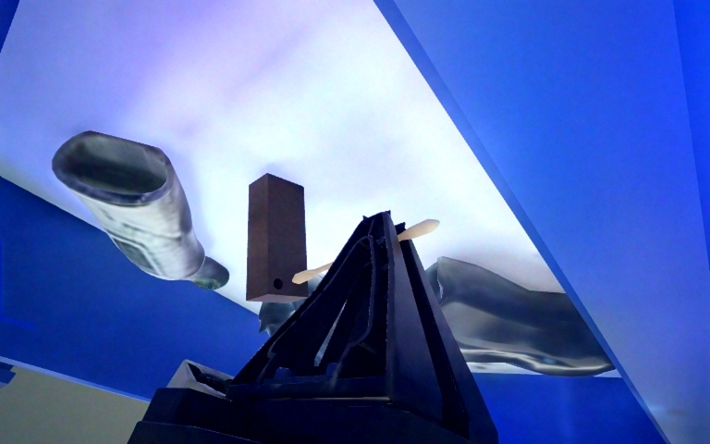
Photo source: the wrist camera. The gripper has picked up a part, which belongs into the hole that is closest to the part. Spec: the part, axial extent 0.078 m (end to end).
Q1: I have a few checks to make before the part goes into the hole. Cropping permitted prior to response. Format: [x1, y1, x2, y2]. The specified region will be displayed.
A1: [240, 230, 340, 330]
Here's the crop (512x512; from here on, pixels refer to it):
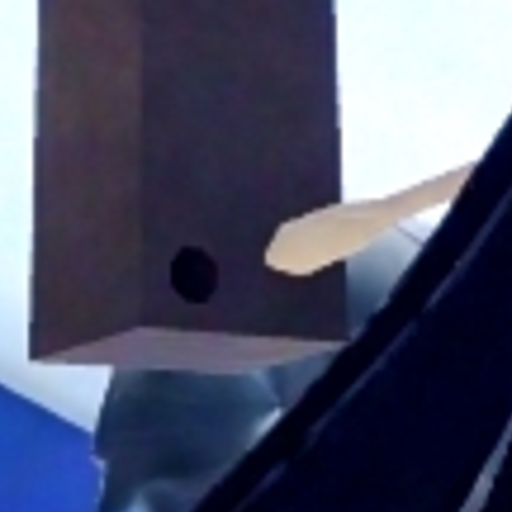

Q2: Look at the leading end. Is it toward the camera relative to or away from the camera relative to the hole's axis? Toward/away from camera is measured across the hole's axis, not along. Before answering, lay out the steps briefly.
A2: Leading end at [271, 258], hole at [194, 275]
Gap along the axis ≈ 14.1 mm
Pushed straight in, it lands at [179, 287]
Its miss has a component of 17.4 px toward the camera
Scale that way ≈ 8.35 px/mm
Offset = 17.4 / 8.35 = 2.1 mm
Answer: toward

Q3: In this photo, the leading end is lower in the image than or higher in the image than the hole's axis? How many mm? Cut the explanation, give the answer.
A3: 0.7 mm lower

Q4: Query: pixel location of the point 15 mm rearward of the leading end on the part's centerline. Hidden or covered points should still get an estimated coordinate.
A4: [382, 213]

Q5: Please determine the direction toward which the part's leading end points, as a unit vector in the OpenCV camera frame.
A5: [-0.75, 0.36, 0.56]

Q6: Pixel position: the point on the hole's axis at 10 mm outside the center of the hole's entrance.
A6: [258, 254]
